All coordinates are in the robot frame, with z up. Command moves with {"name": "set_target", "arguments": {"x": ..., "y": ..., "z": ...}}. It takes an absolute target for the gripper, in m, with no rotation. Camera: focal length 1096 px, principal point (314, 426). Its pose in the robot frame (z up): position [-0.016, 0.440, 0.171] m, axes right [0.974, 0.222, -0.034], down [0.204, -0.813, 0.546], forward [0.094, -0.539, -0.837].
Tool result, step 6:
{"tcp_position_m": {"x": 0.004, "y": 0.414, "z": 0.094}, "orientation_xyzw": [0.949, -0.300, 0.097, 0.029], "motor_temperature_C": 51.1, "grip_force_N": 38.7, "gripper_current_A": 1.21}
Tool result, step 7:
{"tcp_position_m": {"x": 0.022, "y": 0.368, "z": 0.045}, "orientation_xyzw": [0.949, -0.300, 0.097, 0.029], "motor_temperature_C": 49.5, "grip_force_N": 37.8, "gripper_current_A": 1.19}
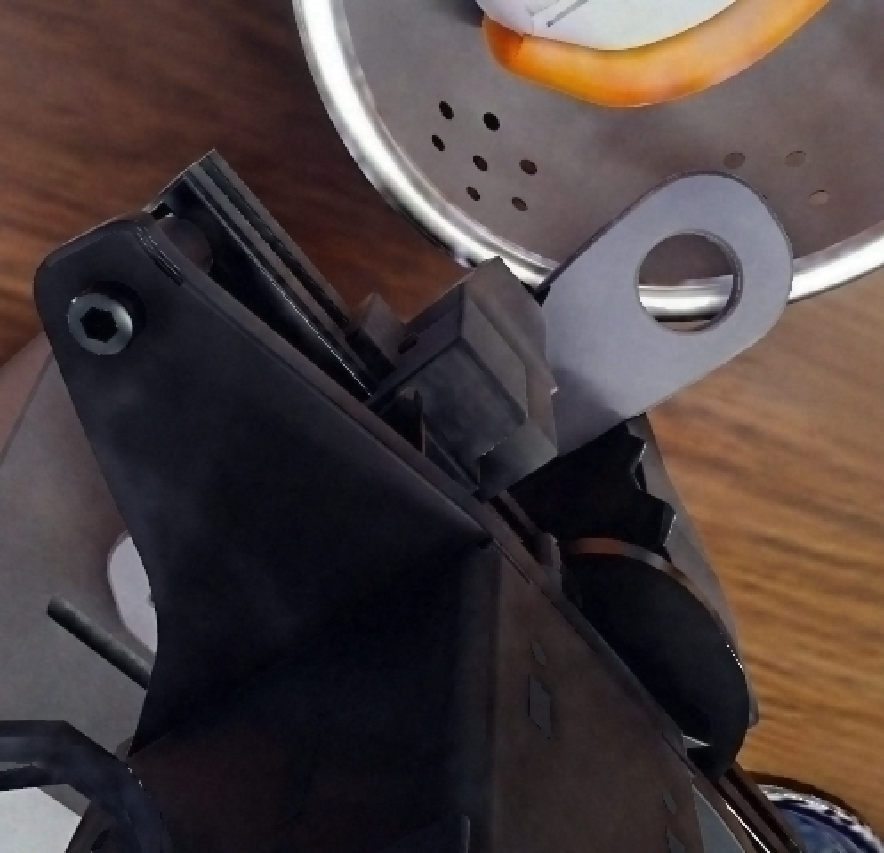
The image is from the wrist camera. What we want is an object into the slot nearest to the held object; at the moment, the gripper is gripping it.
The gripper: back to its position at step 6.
{"name": "set_target", "arguments": {"x": 0.004, "y": 0.414, "z": 0.094}}
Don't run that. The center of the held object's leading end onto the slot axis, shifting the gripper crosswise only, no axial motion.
{"name": "set_target", "arguments": {"x": 0.021, "y": 0.369, "z": 0.048}}
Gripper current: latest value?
1.19 A
